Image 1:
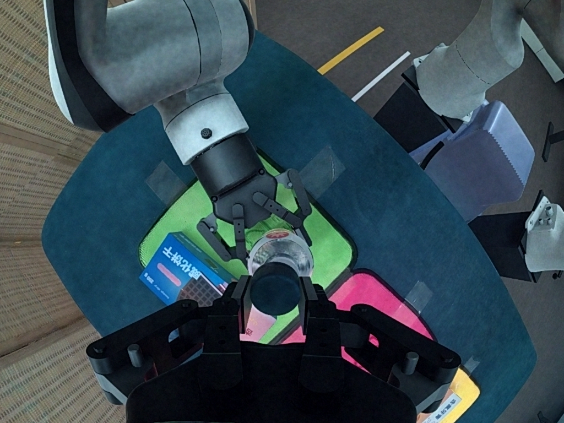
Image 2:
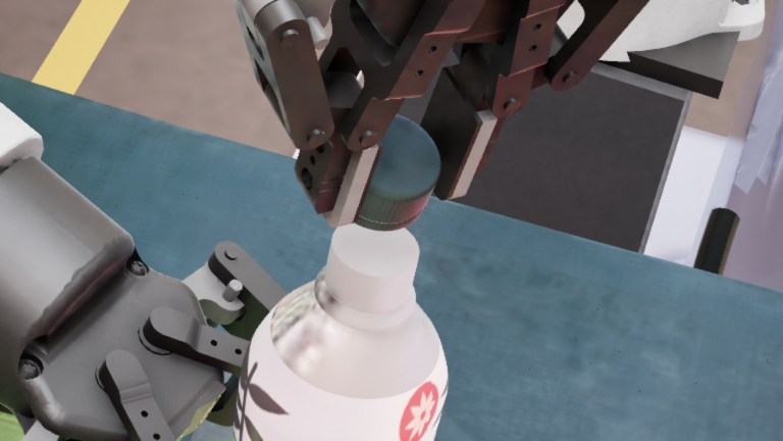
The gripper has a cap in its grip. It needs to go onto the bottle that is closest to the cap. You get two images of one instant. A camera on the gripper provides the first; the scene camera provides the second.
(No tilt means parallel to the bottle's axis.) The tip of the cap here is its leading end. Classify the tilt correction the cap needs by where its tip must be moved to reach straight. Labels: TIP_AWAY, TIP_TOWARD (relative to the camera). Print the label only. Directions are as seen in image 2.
TIP_TOWARD
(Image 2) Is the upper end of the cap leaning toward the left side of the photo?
No
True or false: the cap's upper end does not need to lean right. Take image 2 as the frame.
true
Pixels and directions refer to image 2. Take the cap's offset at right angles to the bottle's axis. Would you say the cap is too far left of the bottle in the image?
Yes
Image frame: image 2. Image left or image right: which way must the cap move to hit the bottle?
Image right
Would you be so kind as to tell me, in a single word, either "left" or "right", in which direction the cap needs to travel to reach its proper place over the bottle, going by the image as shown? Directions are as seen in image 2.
right
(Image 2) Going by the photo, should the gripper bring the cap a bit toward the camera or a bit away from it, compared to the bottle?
A bit away from the camera, 2.3 mm.
